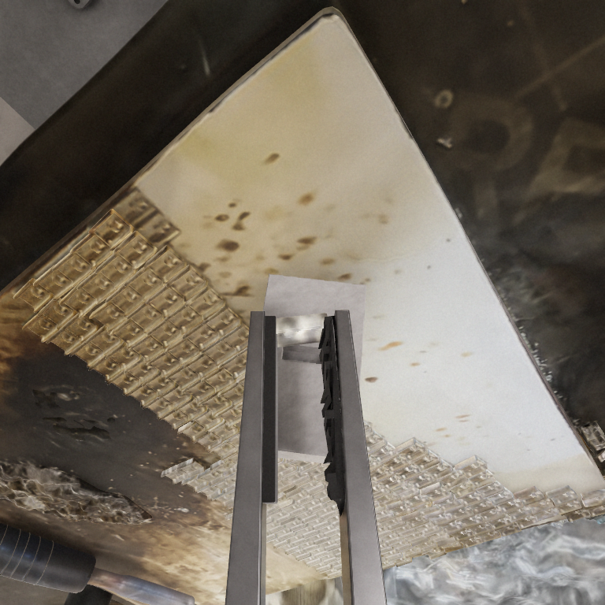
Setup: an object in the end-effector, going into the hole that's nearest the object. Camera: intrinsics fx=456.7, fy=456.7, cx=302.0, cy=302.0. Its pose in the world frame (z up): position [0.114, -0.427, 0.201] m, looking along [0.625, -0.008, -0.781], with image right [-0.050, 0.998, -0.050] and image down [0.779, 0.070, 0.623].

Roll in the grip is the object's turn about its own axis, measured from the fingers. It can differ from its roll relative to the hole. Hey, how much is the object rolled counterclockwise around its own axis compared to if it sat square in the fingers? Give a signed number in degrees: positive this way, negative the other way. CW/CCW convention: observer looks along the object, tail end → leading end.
6
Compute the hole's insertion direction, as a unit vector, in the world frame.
[0.90, 0.00, -0.44]
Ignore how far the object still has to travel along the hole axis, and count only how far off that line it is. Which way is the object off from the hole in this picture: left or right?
left
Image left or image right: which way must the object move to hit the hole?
Image right
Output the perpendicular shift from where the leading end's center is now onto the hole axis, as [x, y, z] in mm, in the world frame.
[-2.8, 2.1, -5.7]
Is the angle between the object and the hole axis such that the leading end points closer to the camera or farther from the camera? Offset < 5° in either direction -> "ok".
ok
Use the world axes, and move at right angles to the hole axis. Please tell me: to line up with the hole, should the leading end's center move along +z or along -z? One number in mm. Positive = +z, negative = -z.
-5.7
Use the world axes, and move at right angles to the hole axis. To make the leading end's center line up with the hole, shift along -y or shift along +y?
+y
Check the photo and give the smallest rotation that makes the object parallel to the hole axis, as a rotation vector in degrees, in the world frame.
[0, 0, 0]
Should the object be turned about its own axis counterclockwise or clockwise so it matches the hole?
Clockwise
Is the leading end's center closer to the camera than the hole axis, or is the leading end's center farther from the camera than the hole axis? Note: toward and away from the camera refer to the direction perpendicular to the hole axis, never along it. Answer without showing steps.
Closer
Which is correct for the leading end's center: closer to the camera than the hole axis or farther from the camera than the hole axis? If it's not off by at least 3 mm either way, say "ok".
Closer
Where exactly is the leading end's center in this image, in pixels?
(299, 338)
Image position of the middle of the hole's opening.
(304, 354)
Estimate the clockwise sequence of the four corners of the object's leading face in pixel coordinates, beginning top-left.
(273, 334), (324, 328), (326, 342), (274, 348)
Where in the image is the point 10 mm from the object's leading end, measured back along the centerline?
(300, 326)
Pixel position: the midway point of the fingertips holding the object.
(299, 326)
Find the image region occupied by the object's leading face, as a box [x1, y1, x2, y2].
[273, 328, 326, 348]
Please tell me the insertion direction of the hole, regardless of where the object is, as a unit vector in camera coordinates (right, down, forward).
[-0.02, 0.42, 0.91]
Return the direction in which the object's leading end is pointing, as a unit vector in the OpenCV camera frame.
[-0.02, 0.42, 0.91]
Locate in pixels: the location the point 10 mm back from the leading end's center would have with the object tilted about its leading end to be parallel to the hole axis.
(300, 326)
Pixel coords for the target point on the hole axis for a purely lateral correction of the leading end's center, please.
(307, 319)
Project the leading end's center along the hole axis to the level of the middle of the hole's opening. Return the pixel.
(298, 369)
